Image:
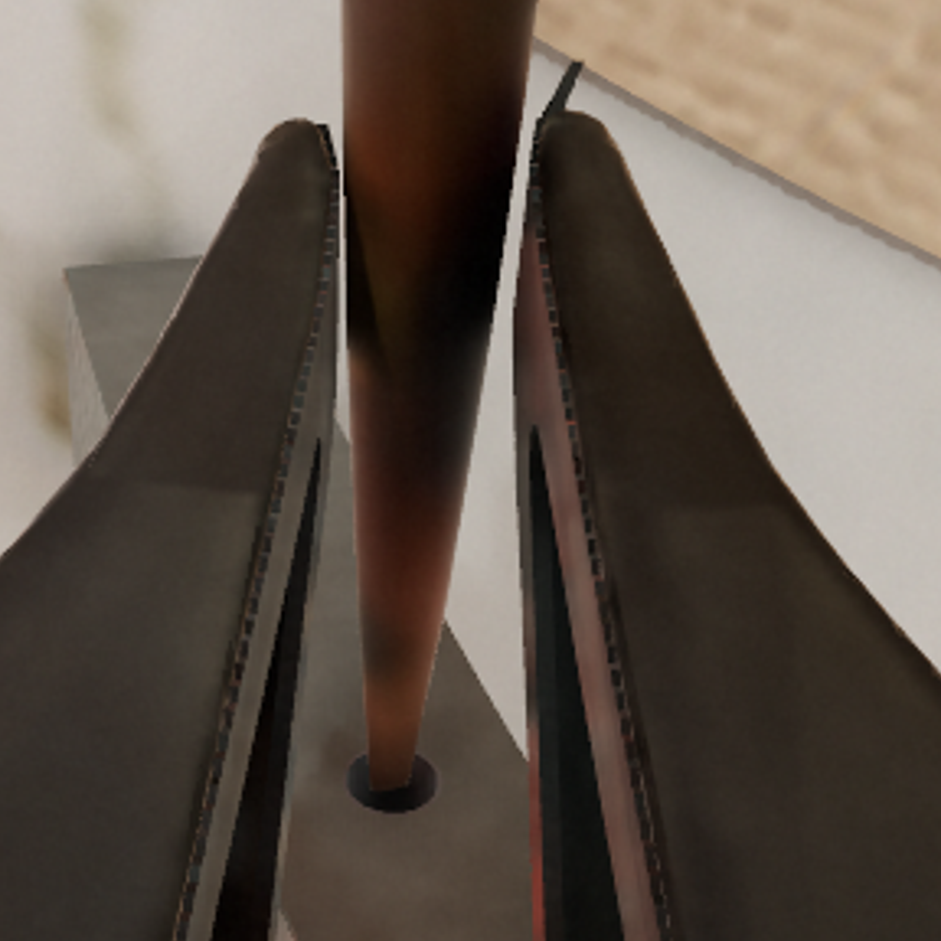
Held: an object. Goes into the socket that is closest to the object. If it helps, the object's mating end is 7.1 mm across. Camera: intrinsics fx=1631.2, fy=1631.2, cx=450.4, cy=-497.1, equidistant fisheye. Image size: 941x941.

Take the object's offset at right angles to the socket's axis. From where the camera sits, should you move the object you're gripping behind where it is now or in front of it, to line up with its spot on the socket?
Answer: Behind
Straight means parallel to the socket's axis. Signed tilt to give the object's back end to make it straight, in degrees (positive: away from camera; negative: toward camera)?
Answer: +12°
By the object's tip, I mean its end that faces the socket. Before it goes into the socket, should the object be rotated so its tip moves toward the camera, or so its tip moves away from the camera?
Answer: It should be rotated so its tip moves toward the camera.
